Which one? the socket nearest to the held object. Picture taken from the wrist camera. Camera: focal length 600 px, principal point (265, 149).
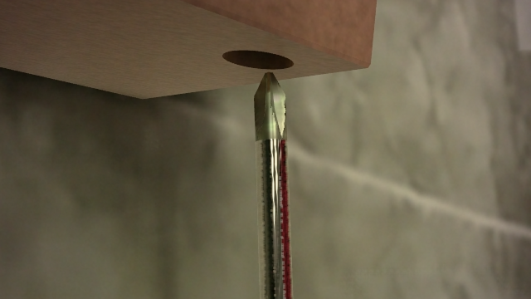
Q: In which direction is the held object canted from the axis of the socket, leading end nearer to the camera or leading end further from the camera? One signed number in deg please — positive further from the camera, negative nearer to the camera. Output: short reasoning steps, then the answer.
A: If it were straight, the held object would be seen about 77° from end-on
It's seen about 74° from end-on
Its back end leans 77 - 74 = 3° nearer to the camera, so its leading end points further from the camera
Answer: +3
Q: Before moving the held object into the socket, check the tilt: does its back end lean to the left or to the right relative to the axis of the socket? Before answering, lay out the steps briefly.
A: Leading end at (268, 73)
20 mm back along its center line: (273, 217)
If it were straight, that would be at (252, 216)
The difference has a component of 20.7 px to the right
At about 7.39 px/mm, that's 20.7 / 7.39 = 2.8 mm
Its back end leans asin(2.8 / 20) = 8° that way, so its leading end points to the left
Answer: Right
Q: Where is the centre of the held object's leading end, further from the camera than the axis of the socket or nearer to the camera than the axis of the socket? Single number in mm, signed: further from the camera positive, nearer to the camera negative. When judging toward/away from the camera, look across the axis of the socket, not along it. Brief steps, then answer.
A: Leading end at (268, 73), socket at (258, 60)
Gap along the axis ≈ 1.1 mm
Pushed straight in, it lands at (269, 65)
Its miss has a component of 3.3 px further from the camera
Scale that way ≈ 1.73 px/mm
Offset = 3.3 / 1.73 = 1.9 mm
Answer: +1.9
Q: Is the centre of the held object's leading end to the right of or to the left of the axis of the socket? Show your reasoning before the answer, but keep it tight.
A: Leading end at (268, 73), socket at (258, 60)
Gap along the axis ≈ 1.1 mm
Pushed straight in, it lands at (269, 65)
Its miss has a component of 12.3 px to the right
Scale that way ≈ 7.25 px/mm
Offset = 12.3 / 7.25 = 1.7 mm
Answer: Right
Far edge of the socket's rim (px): (257, 68)
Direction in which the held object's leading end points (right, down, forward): [-0.03, -0.99, 0.16]
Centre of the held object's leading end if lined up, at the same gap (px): (257, 68)
